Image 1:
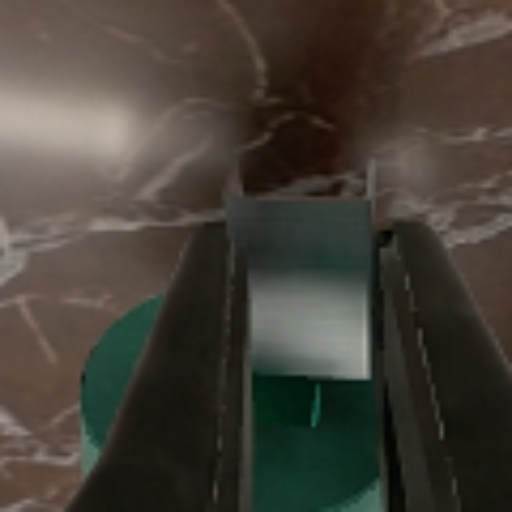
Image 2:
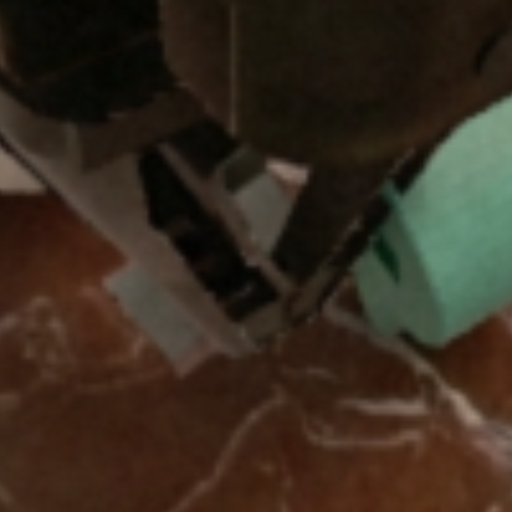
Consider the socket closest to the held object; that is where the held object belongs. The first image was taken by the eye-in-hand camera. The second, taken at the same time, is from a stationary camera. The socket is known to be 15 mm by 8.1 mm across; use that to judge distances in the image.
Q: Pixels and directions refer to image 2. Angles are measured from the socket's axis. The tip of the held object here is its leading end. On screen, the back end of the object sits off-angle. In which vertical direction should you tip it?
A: Up
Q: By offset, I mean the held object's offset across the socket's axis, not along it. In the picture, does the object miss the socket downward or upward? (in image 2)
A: It misses upward in the picture.
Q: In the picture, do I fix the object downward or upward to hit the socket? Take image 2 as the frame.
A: Fix it downward in the picture.
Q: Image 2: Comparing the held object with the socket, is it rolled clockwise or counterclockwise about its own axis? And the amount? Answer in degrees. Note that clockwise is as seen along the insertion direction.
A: Clockwise, 2°
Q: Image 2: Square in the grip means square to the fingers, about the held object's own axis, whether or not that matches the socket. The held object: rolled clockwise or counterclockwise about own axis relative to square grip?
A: Clockwise
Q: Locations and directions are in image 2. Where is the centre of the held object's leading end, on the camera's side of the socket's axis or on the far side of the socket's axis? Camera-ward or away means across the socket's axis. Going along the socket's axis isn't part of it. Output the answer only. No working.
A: Far side
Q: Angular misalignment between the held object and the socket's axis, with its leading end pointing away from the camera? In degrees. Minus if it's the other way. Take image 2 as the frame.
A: 4
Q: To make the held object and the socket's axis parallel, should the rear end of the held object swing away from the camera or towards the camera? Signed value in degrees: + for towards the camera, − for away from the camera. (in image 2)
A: -4
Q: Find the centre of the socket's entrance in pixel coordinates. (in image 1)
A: [246, 391]
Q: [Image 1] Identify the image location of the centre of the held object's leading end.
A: [311, 354]
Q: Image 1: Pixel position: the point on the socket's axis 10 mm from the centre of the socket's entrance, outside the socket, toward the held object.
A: [253, 326]
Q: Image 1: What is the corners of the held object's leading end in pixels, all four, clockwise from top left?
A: [251, 330], [377, 335], [374, 378], [243, 372]
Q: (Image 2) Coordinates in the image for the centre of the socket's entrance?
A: [365, 226]
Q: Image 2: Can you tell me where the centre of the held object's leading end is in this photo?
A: [297, 216]
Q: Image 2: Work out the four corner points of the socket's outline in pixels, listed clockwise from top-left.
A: [332, 164], [398, 258], [398, 286], [335, 196]
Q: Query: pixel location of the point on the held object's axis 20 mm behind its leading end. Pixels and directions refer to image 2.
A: [164, 314]
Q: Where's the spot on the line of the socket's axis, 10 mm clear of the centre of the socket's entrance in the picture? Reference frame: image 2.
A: [294, 266]
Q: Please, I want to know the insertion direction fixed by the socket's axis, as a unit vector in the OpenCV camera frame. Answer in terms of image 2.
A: [0.82, -0.49, 0.28]
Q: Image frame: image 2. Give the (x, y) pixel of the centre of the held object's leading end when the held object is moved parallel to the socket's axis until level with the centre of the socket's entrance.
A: [340, 192]
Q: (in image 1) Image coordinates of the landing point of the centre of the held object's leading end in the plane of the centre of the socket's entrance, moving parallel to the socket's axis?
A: [304, 393]
